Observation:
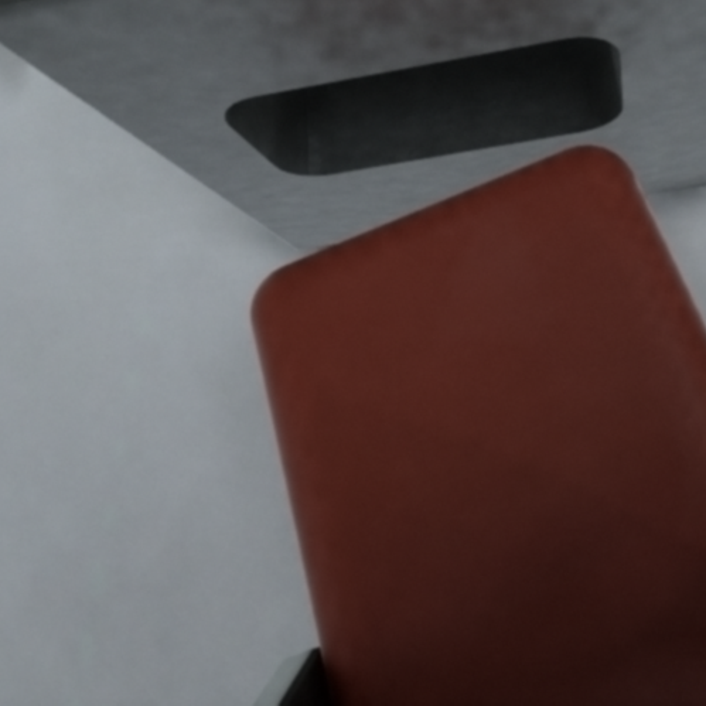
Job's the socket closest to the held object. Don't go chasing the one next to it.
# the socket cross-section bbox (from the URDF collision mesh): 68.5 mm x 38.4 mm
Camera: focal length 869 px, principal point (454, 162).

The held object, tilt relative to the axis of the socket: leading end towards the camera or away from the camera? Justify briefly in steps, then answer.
If it were straight, the held object would be seen about 73° from end-on
It's seen about 66° from end-on
Its rear end leans 73 - 66 = 7° towards the camera, so its leading end points away from the camera
=> away

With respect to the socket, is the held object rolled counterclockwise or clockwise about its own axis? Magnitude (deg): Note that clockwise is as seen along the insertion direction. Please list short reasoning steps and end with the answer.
Across its leading end, its midline runs from (287, 294) to (600, 166)
Matched to the socket, that would run from (286, 293) to (600, 168)
So it's rolled about 1° counterclockwise
=> 1 deg counterclockwise

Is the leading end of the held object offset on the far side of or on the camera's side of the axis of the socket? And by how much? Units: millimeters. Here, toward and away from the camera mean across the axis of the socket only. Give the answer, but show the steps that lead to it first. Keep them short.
Leading end at (441, 231), socket at (431, 116)
Gap along the axis ≈ 21.9 mm
Pushed straight in, it lands at (430, 115)
Its miss has a component of 0.2 px towards the camera
Scale that way ≈ 2.35 px/mm
Offset = 0.2 / 2.35 = 0.1 mm
=> 0.1 mm to the camera's side

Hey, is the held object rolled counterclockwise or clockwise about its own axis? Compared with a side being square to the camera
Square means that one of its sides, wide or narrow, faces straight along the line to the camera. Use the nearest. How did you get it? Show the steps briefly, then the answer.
Across its leading end, its midline runs from (287, 294) to (600, 166)
Square to the camera, that would run from (280, 287) to (600, 175)
So it's rolled about 8° counterclockwise
=> counterclockwise
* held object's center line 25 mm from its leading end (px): (489, 368)
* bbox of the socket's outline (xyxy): [205, 28, 624, 181]
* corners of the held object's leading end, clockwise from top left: (251, 270), (591, 130), (607, 197), (318, 314)
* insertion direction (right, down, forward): [-0.10, -0.92, 0.37]
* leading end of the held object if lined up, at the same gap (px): (442, 231)
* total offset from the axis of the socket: 0.2 mm
